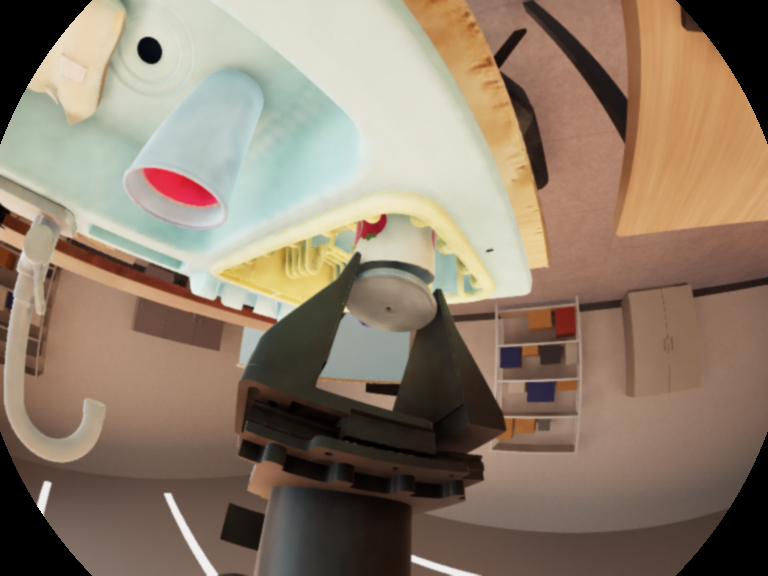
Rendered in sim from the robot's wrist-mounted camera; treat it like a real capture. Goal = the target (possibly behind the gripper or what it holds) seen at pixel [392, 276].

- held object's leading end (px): [391, 296]
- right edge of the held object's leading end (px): [432, 302]
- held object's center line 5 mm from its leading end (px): [389, 304]
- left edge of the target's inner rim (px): [352, 273]
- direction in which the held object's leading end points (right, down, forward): [0.17, -0.76, 0.62]
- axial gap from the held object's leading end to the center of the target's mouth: 12.4 mm
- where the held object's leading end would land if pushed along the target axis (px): [393, 273]
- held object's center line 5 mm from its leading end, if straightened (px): [390, 305]
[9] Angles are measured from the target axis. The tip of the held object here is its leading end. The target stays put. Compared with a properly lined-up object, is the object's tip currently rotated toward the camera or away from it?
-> The tip is rotated 22° away from the camera.
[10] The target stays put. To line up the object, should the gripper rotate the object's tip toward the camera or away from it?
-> Rotate the tip 22° toward the camera.
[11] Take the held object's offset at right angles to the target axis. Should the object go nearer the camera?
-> No
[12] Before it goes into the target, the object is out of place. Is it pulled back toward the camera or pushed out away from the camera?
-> Pulled back
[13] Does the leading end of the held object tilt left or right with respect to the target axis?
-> right
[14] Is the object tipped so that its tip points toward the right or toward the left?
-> Its tip points toward the right.
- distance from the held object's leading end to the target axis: 4.9 mm
